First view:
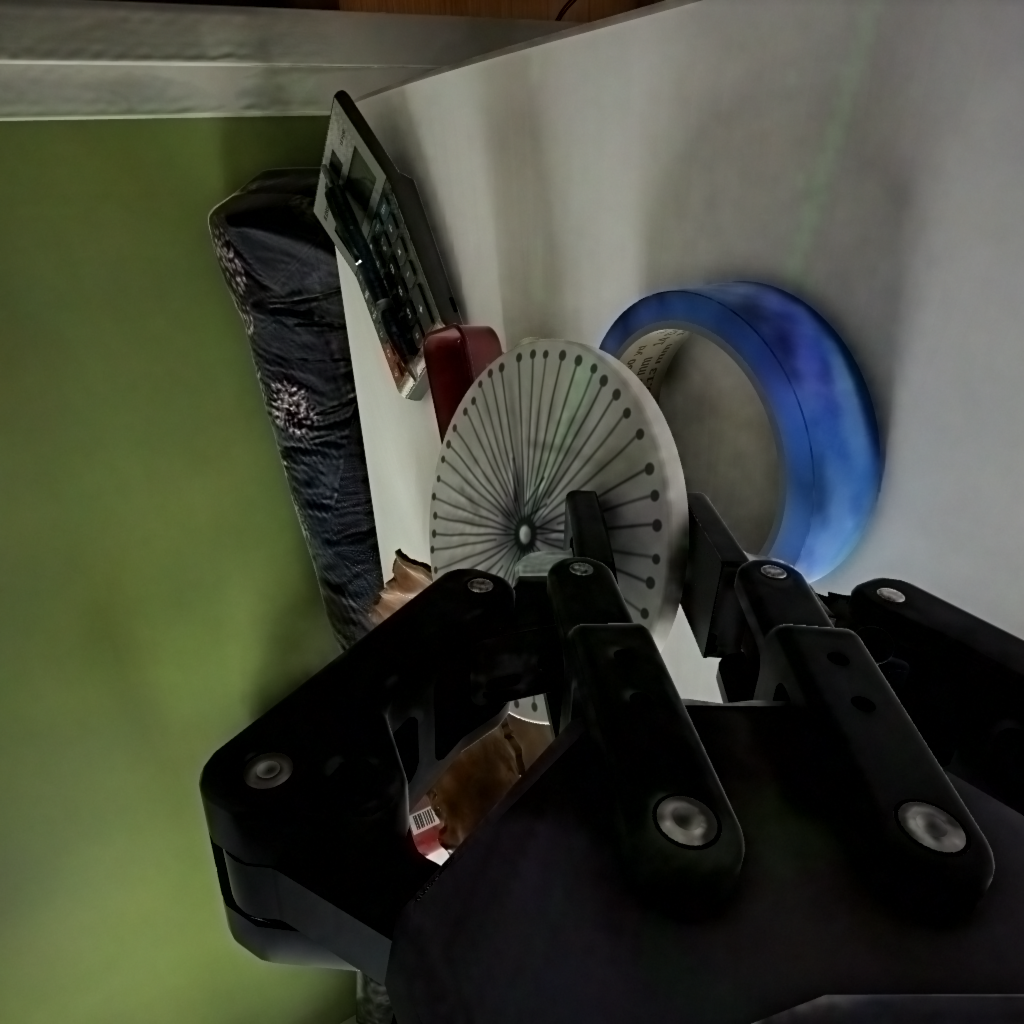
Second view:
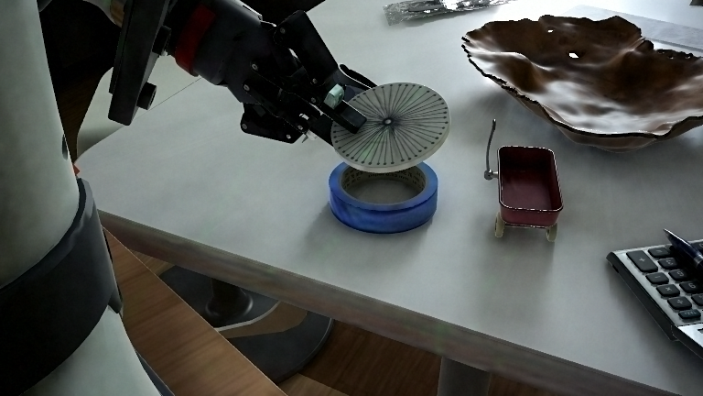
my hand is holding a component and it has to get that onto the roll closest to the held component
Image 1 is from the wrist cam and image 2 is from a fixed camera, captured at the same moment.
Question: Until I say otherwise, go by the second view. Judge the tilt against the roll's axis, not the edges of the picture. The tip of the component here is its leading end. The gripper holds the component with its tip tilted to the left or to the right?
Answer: The tip is tilted to the right.
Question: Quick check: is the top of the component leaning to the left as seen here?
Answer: Yes.
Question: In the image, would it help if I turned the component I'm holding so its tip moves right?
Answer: No
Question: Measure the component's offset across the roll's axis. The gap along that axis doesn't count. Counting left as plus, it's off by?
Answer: -6.5 mm
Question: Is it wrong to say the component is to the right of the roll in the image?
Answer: No
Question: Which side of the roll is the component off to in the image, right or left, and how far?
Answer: Right, 6.5 mm
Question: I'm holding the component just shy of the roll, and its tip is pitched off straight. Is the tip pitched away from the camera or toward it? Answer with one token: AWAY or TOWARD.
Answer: AWAY
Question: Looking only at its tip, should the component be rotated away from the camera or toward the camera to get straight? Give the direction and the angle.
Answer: Toward the camera, 16°
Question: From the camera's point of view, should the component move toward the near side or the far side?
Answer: Toward the near side.
